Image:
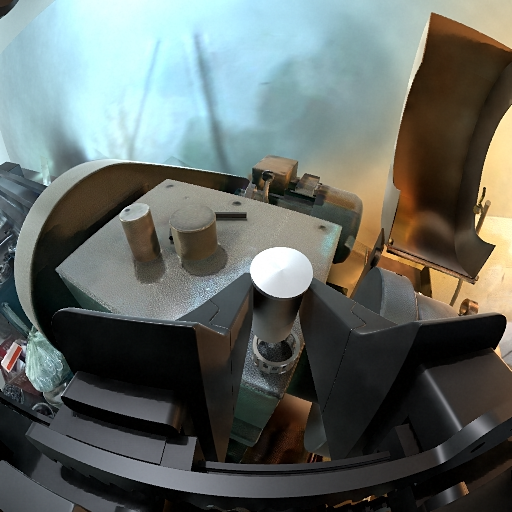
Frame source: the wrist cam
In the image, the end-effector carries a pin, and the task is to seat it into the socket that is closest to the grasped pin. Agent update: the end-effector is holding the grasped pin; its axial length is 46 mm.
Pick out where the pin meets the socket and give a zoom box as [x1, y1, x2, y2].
[140, 200, 340, 400]
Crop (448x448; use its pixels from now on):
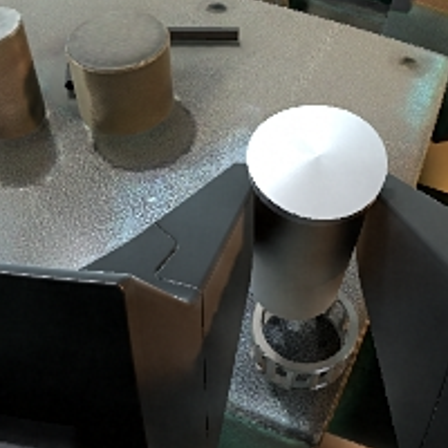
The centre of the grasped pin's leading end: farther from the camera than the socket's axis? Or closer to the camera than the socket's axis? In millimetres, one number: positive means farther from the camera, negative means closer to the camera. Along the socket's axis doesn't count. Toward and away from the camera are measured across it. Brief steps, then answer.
Lower end at (294, 279), socket at (305, 322)
Gap along the axis ≈ 8.7 mm
Pushed straight in, it lands at (291, 298)
Its miss has a component of 21.0 px farther from the camera
Scale that way ≈ 3.82 px/mm
Offset = 21.0 / 3.82 = 5.5 mm
=> 5.5
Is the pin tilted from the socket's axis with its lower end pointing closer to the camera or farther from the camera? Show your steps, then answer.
If it were straight, the pin would be seen about 31° from end-on
It's seen about 25° from end-on
Its tail end leans 31 - 25 = 6° closer to the camera, so its lower end points farther from the camera
=> farther
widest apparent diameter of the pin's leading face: 90 px
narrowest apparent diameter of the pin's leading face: 81 px
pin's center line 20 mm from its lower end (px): (303, 236)
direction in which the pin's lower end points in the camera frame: [-0.03, 0.64, 0.77]
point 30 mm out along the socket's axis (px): (323, 251)
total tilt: 6°
